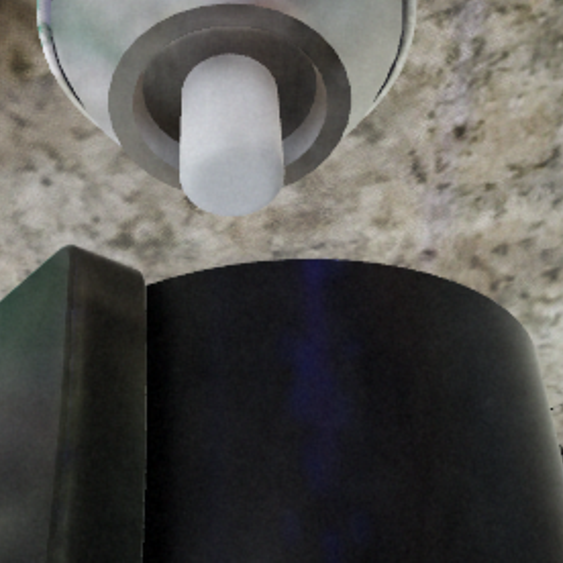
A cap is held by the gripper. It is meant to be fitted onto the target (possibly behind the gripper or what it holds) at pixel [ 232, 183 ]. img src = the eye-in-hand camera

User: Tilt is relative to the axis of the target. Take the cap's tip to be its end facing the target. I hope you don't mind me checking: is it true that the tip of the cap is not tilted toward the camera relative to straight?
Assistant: No

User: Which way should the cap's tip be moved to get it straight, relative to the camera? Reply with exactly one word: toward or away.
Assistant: away

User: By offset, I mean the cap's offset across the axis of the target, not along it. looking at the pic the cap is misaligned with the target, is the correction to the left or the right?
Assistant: to the left

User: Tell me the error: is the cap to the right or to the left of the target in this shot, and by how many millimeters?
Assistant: To the right, 4.2 millimeters

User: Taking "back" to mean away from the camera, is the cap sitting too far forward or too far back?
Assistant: too far back

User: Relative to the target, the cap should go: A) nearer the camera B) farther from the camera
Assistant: A
